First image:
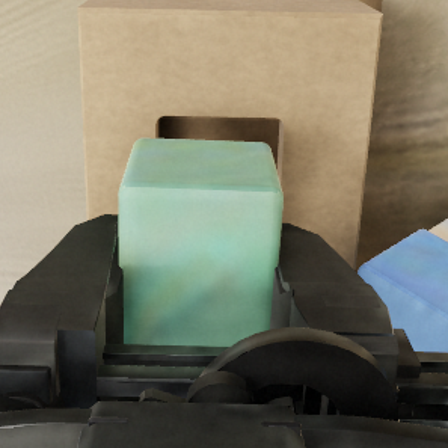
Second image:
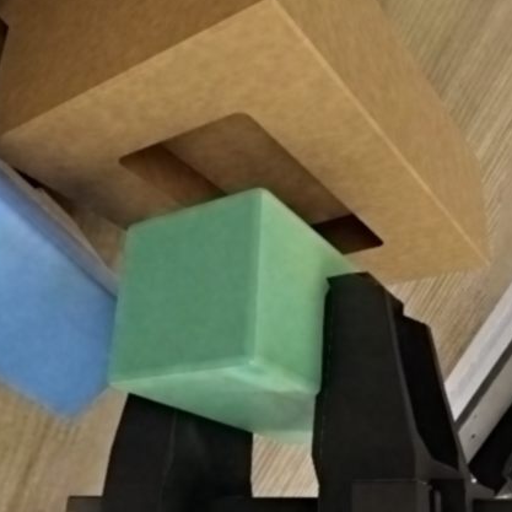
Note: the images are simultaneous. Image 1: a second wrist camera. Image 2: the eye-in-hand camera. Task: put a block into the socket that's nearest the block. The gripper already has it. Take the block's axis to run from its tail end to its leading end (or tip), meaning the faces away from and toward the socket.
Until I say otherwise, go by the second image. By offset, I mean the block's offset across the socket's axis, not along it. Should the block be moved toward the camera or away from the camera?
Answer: away from the camera

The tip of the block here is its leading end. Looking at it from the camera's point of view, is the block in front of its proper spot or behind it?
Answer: front

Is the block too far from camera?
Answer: No

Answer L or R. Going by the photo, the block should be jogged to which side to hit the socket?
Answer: L

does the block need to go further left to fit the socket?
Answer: yes

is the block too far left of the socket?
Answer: no
